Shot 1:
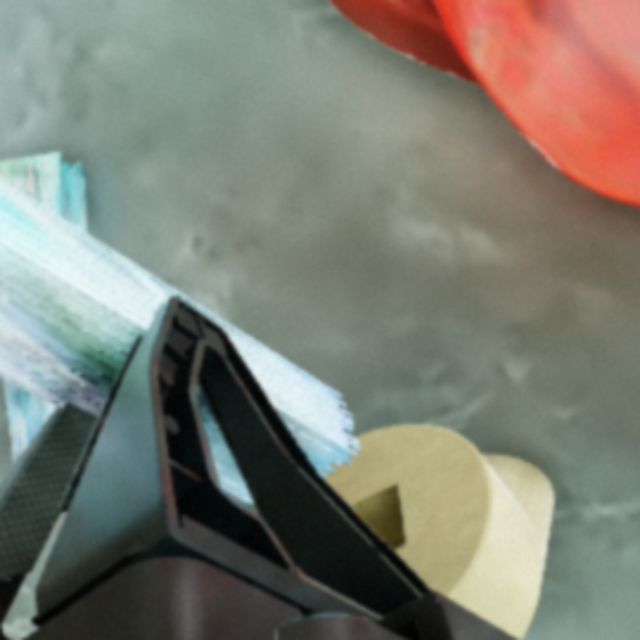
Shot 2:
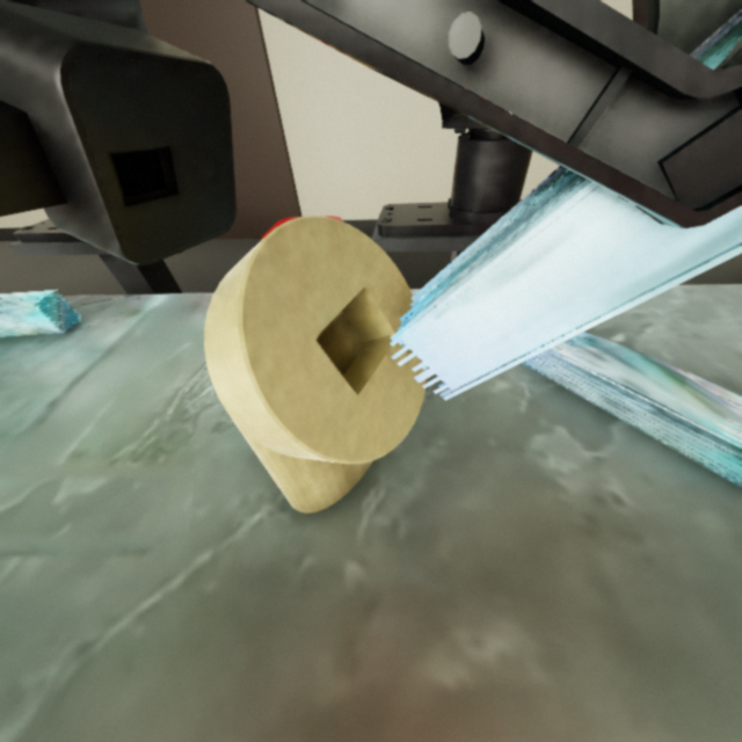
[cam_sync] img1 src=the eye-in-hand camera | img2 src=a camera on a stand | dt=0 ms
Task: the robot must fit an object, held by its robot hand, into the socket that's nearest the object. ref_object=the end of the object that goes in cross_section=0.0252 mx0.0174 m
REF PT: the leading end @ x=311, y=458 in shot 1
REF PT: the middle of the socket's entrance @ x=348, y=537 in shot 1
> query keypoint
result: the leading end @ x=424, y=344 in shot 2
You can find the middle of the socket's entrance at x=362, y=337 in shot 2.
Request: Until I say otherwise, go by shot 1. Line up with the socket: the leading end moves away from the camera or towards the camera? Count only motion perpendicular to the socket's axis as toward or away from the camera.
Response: towards
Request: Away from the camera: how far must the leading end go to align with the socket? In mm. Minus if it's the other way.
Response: -2.6
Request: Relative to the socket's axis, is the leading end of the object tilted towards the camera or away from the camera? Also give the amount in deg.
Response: away, 12°
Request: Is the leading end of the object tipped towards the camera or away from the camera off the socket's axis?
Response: away
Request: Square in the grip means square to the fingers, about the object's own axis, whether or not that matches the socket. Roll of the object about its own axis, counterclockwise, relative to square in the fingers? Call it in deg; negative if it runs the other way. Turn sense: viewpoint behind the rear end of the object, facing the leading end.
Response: 0
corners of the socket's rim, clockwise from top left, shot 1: x=296, y=531, x=397, y=482, x=407, y=544, x=298, y=594
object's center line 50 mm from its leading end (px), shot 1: x=138, y=360
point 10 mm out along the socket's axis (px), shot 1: x=323, y=508
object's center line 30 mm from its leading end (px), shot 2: x=554, y=251
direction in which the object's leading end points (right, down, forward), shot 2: [-0.59, 0.45, 0.67]
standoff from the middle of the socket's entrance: 19.8 mm
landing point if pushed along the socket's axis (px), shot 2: x=364, y=357
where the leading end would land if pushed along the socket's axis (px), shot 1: x=361, y=516
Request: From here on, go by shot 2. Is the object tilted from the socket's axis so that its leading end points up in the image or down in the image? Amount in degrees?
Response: down, 19°
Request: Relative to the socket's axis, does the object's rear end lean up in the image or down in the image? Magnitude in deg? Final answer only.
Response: up, 19°
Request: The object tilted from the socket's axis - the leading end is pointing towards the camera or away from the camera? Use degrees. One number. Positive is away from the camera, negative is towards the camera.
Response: 0
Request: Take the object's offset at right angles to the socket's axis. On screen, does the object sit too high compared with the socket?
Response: No
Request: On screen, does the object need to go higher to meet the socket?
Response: Yes
